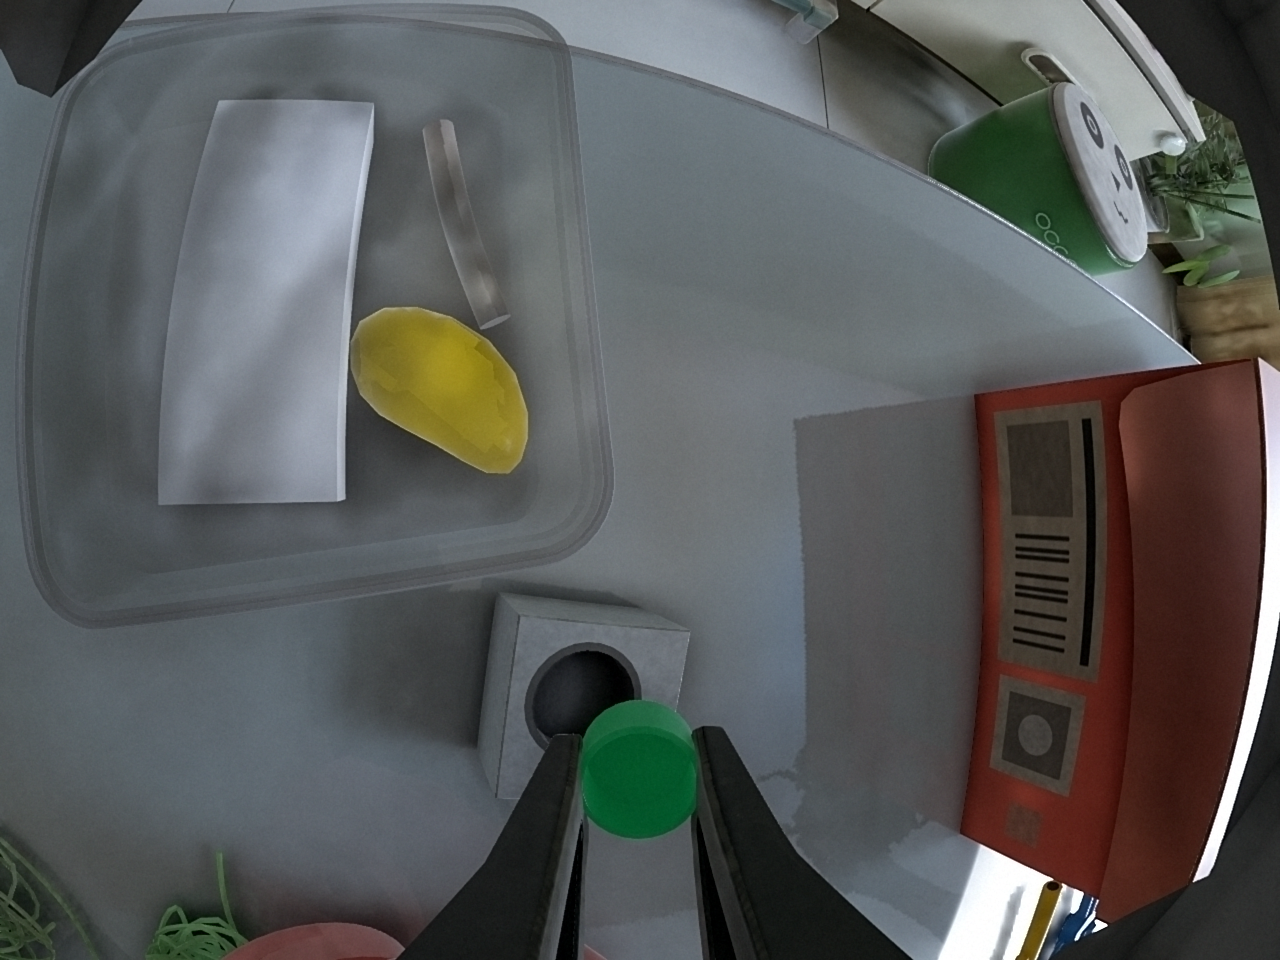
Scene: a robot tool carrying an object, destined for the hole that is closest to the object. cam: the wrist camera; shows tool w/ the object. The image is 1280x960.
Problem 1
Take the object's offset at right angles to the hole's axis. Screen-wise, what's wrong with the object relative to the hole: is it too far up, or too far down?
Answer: It's too far down on the screen.
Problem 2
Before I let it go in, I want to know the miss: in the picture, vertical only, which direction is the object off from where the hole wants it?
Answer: Down
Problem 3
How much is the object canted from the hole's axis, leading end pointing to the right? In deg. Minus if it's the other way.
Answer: 22
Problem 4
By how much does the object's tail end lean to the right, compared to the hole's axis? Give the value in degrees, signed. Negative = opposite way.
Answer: -22
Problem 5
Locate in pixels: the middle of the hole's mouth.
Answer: [584, 704]
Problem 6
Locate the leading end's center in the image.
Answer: [638, 754]
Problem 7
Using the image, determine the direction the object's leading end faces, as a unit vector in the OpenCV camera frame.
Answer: [-0.02, 0.00, 1.00]
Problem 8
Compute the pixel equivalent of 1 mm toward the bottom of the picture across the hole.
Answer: 4.3
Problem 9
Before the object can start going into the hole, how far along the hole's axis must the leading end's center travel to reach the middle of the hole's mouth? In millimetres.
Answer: 23.2 mm
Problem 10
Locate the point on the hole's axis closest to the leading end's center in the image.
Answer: [625, 747]
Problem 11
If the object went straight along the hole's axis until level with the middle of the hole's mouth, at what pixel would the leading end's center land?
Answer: [595, 710]
